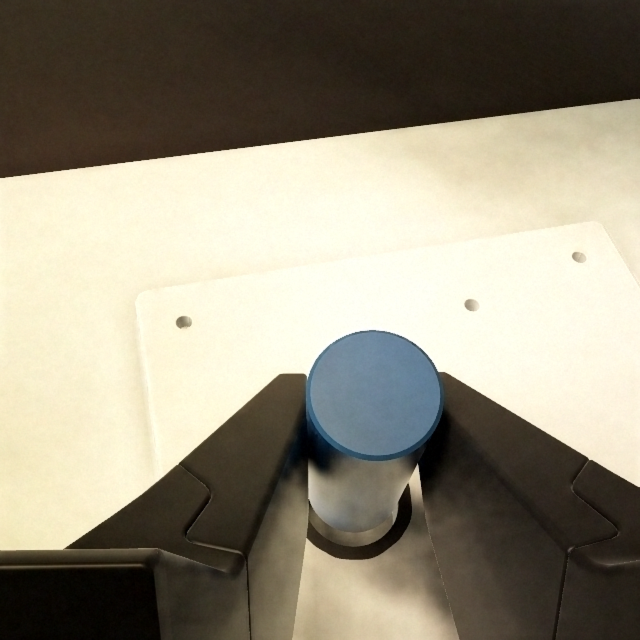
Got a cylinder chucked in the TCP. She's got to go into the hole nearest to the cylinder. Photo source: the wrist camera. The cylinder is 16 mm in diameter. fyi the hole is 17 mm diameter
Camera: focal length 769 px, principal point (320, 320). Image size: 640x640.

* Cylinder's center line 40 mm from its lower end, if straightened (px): (381, 364)
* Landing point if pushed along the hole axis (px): (349, 500)
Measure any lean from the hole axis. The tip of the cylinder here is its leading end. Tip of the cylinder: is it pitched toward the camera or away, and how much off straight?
Away, 11°
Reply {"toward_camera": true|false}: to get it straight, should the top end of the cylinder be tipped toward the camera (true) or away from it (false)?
{"toward_camera": false}
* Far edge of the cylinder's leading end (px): (363, 442)
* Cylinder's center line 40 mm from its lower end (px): (369, 415)
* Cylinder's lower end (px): (353, 485)
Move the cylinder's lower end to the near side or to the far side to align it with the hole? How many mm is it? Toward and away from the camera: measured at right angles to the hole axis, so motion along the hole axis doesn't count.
Far side, 0.1 mm
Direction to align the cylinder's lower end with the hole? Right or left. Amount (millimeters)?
Right, 0.3 mm
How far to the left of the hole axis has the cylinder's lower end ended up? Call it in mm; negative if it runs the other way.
0.3
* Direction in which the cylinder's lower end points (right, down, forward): [-0.01, 0.42, 0.91]
